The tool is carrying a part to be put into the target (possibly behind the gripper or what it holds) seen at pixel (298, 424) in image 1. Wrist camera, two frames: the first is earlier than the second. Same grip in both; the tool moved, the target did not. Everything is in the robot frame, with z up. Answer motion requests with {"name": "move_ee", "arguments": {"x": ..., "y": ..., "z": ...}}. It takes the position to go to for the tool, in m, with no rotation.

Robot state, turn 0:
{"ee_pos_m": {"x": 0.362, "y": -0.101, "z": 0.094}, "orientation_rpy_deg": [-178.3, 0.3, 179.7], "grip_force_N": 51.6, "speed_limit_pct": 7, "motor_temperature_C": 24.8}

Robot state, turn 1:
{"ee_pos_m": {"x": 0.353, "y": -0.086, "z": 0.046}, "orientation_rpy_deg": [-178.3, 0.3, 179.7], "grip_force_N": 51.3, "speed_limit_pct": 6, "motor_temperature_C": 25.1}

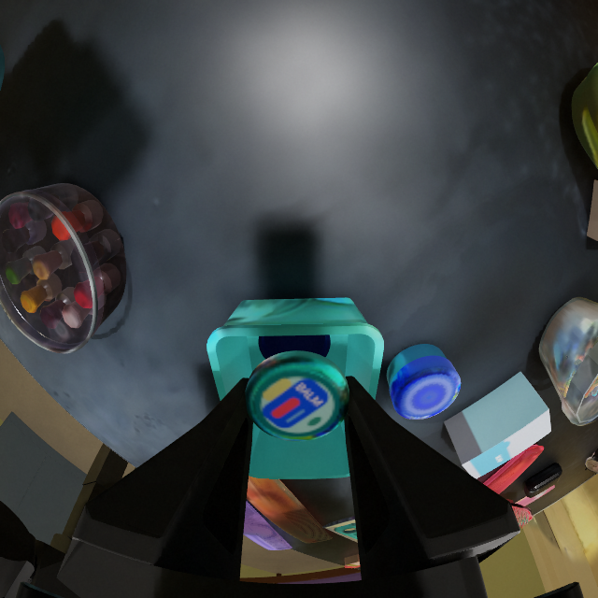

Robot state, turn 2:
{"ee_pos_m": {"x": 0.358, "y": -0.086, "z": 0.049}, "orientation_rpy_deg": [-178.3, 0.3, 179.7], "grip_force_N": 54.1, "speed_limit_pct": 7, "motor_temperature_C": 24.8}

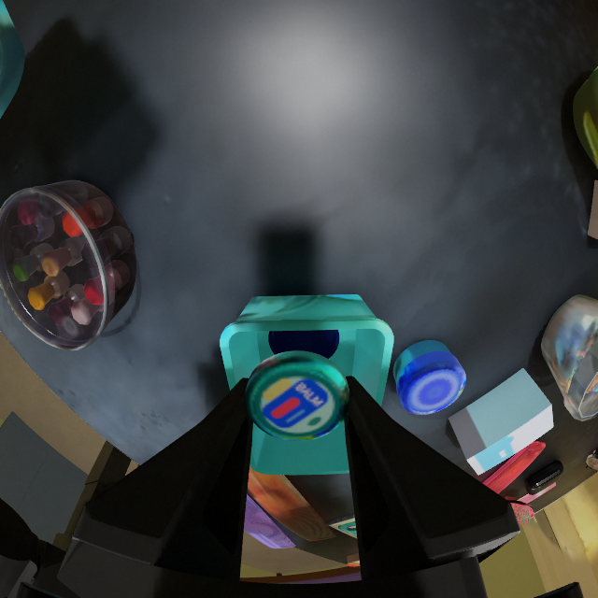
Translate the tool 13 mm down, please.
{"name": "move_ee", "arguments": {"x": 0.358, "y": -0.086, "z": 0.036}}
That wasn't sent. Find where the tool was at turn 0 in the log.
{"x": 0.362, "y": -0.101, "z": 0.094}
